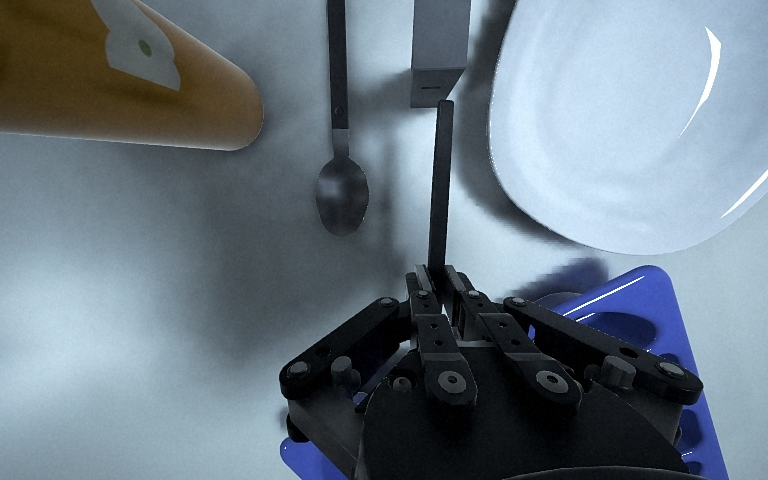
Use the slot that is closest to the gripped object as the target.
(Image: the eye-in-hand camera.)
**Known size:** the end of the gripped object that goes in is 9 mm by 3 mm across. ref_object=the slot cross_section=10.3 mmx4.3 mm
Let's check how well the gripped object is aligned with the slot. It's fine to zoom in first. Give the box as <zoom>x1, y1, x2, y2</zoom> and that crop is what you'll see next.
<zoom>400, 80, 500, 180</zoom>
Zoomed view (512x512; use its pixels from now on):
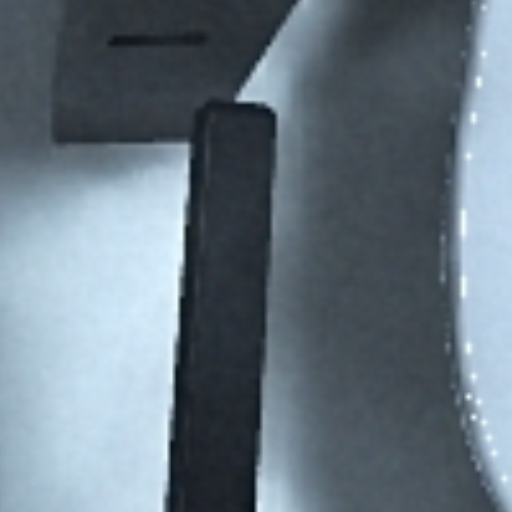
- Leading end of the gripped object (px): x=236, y=102
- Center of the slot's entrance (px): x=159, y=39
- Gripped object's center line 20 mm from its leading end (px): x=223, y=312
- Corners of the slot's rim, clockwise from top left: x=110, y=35, x=213, y=32, x=208, y=43, x=108, y=47
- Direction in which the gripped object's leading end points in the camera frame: [0.00, -0.96, -0.28]
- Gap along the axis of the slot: 0.0067 m
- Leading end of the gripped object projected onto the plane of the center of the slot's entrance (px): x=240, y=27
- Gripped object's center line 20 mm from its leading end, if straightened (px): x=224, y=313

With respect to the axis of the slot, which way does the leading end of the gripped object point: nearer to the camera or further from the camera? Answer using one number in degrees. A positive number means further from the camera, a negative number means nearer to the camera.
1

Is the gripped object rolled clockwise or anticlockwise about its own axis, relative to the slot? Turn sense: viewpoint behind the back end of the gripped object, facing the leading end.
Clockwise
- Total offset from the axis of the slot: 0.0084 m
